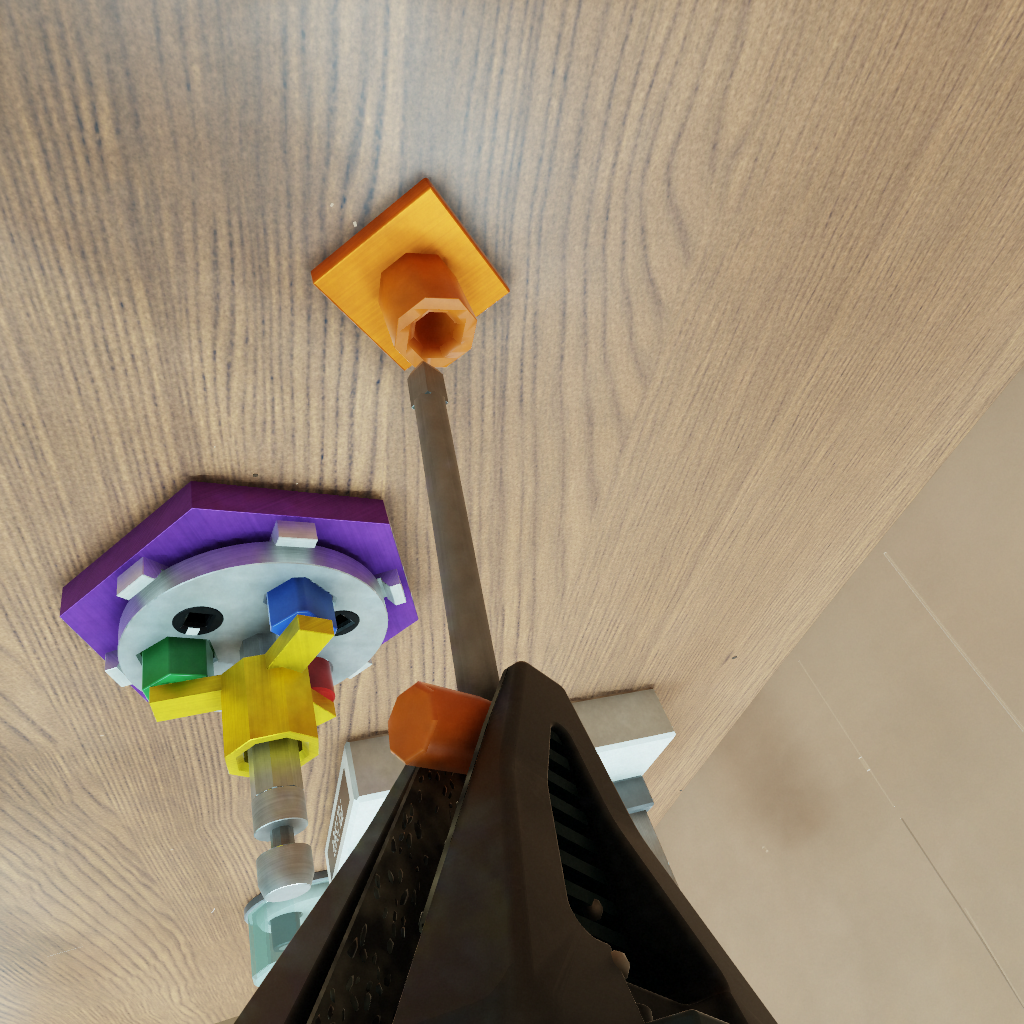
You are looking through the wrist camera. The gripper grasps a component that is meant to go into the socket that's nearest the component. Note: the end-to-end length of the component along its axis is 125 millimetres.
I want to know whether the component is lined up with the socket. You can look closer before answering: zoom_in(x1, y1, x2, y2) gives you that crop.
zoom_in(330, 280, 490, 440)
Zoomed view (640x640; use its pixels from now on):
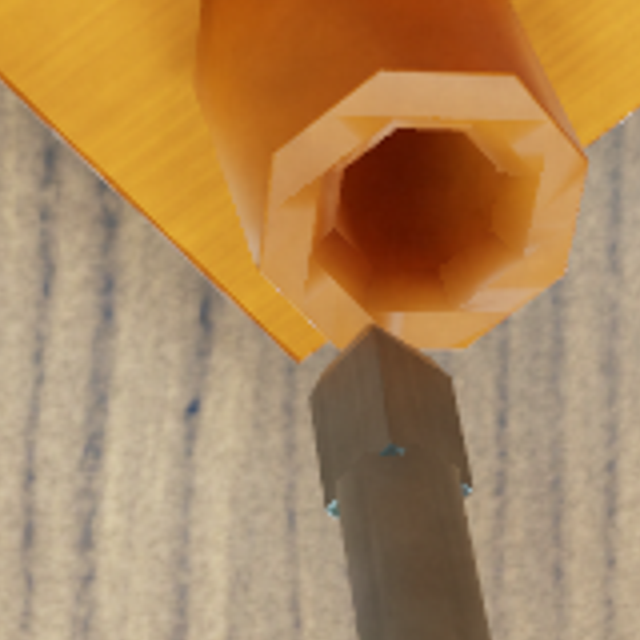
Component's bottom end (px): (376, 364)
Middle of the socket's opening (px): (424, 217)
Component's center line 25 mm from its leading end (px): (414, 585)
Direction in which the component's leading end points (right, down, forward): [-0.19, -0.75, 0.63]
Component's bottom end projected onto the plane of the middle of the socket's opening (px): (331, 247)
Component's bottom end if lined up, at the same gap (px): (473, 333)
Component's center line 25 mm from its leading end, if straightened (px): (456, 574)
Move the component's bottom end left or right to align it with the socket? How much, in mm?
Right, 7.8 mm
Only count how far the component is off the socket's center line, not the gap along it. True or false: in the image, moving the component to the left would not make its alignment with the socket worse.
False
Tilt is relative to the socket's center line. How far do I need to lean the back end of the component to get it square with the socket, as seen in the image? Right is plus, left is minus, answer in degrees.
7.0°
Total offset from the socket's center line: 7.9 mm
